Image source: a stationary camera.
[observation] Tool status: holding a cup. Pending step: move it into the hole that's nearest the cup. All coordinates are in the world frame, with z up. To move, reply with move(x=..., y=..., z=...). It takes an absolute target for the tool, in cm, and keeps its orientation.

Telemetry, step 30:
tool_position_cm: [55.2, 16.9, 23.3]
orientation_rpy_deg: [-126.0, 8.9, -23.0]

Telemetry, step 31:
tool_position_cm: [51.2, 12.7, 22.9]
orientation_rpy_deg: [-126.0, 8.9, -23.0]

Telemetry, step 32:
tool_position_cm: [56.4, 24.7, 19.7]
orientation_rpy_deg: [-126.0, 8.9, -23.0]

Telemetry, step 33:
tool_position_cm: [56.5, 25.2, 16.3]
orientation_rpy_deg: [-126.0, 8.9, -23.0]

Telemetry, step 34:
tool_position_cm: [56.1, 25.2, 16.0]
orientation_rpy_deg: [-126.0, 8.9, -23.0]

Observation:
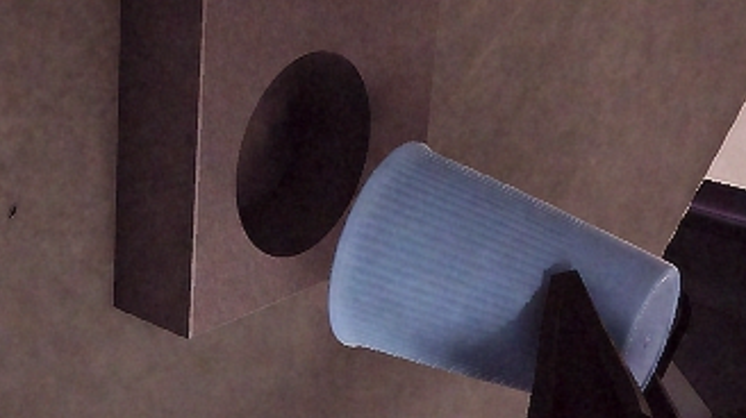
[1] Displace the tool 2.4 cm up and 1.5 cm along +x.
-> move(x=57.6, y=25.2, z=18.4)
